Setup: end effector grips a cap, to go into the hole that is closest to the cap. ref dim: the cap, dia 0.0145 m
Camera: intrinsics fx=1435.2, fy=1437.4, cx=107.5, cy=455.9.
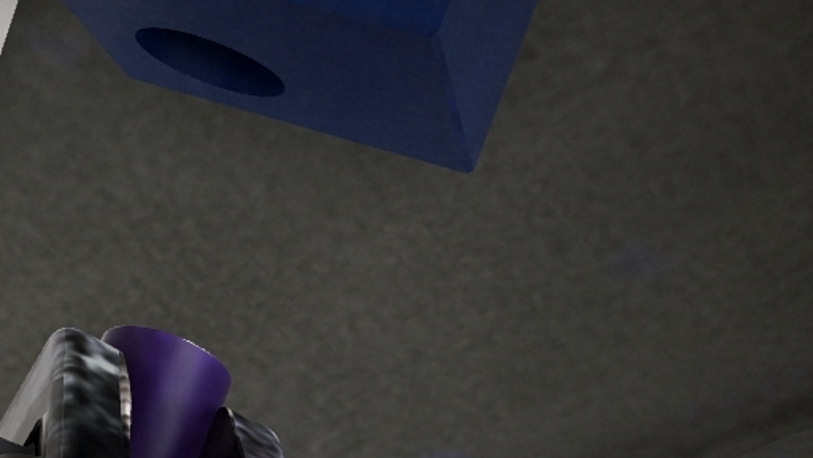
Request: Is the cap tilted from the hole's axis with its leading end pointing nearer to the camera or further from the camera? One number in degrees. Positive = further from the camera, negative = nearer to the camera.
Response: 18

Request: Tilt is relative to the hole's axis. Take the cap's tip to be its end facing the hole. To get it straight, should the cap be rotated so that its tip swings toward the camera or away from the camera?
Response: Toward the camera

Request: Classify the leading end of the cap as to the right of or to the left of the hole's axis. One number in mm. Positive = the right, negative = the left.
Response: 7

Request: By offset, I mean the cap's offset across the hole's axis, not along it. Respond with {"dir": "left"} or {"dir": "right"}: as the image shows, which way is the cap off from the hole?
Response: {"dir": "right"}

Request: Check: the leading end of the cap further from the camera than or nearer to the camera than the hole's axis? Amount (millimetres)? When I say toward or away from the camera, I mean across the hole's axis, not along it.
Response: Nearer, 2 mm

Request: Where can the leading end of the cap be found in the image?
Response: (167, 359)

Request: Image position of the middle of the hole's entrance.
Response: (209, 63)

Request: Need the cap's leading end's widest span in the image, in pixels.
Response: 137 px

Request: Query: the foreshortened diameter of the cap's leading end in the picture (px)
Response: 50 px

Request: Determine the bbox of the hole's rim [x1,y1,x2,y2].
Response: [135, 27, 285, 96]

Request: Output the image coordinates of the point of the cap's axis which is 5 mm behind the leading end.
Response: (150, 400)

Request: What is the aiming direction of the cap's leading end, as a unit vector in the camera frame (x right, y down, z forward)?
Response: [0.36, -0.89, 0.29]

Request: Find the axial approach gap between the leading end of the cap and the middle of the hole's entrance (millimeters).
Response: 31 mm

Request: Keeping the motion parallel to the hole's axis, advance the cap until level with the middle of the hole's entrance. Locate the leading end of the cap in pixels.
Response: (270, 81)

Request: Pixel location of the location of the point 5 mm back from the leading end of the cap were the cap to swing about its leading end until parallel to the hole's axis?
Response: (150, 403)
